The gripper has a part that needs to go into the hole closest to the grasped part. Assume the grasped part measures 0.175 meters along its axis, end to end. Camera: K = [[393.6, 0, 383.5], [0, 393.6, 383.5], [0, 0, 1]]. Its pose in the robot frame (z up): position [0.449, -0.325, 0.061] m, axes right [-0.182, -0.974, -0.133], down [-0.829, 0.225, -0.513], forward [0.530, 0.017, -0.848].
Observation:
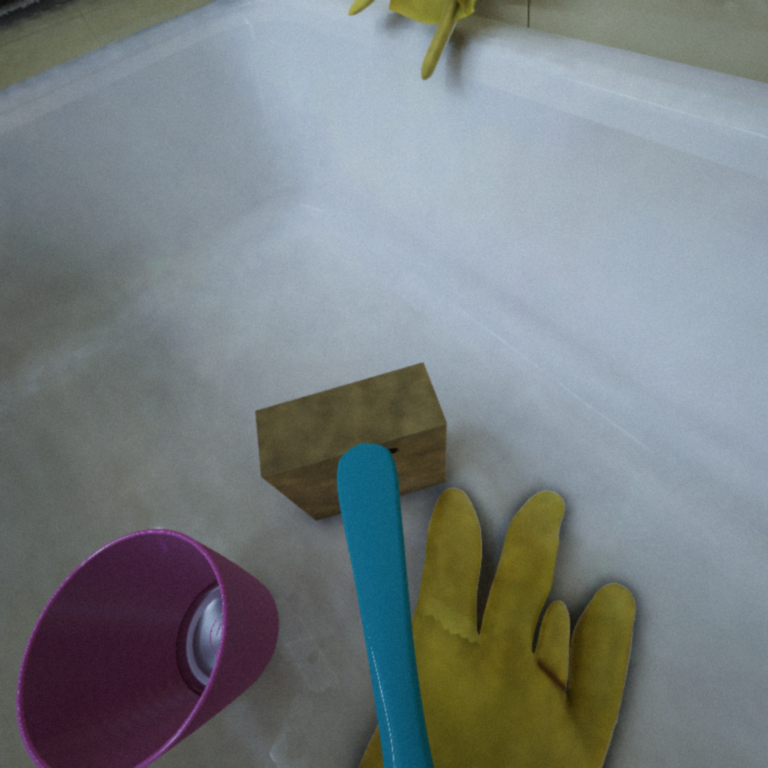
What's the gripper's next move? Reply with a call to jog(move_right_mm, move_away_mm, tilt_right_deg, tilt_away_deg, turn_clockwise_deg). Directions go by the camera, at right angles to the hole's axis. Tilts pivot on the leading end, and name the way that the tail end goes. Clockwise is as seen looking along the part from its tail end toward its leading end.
jog(2.9, 17.3, 5, 14, 0)
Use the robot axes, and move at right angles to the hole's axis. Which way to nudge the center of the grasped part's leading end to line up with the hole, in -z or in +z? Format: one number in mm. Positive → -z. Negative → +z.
17.4
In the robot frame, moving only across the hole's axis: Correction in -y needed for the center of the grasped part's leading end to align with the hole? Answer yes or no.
yes
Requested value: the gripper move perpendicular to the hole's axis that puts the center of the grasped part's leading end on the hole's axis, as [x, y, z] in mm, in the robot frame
[0.1, -1.6, -17.4]
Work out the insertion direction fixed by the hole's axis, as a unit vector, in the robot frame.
[1.00, 0.07, 0.00]
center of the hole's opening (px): [372, 456]
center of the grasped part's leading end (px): [362, 446]
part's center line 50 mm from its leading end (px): [380, 570]
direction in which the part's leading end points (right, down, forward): [-0.15, -0.68, 0.72]
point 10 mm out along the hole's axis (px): [377, 477]
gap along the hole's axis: 1.7 mm
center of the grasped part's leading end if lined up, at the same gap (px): [373, 459]
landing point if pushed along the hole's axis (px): [361, 442]
